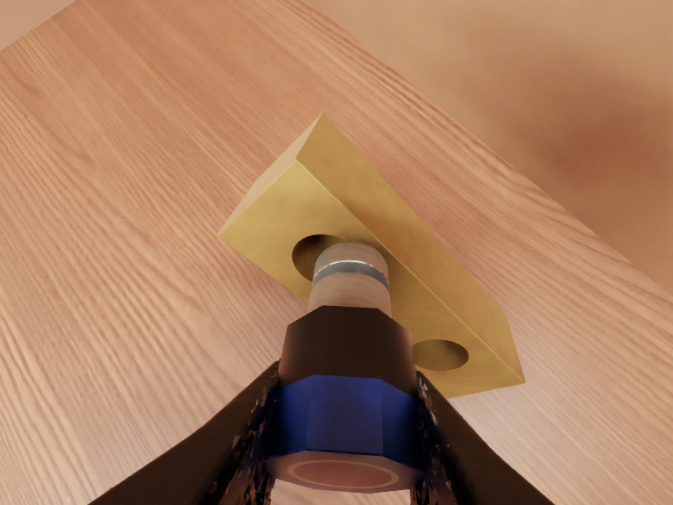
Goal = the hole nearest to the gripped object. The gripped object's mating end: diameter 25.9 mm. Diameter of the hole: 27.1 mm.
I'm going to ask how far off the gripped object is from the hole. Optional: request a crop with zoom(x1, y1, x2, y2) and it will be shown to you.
zoom(110, 115, 500, 505)
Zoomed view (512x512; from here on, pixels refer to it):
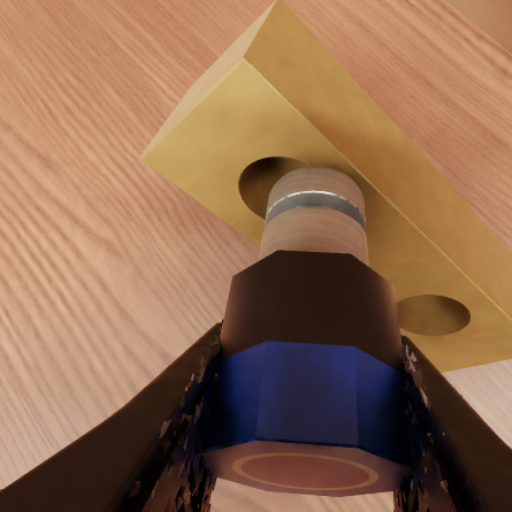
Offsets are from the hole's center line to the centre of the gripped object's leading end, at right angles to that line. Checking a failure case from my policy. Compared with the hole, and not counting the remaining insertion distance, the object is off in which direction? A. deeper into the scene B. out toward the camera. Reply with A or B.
B
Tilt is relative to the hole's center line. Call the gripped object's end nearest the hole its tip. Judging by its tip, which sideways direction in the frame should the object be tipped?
Right
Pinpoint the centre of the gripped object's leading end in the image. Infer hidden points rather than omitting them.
(316, 199)
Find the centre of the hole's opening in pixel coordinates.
(284, 193)
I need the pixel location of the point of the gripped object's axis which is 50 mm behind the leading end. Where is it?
(308, 390)
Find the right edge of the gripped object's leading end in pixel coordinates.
(361, 206)
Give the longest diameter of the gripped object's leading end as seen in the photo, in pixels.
93 px
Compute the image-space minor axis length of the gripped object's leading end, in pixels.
65 px
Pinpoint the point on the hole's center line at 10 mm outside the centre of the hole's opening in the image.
(277, 219)
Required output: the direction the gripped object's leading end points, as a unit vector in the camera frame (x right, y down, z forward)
[0.06, -0.68, 0.73]
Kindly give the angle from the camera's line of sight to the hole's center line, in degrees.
45°
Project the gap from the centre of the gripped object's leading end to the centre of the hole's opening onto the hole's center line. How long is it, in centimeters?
0.24 cm
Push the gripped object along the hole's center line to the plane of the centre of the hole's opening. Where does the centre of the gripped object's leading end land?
(317, 193)
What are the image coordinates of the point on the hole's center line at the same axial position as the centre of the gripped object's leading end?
(282, 199)
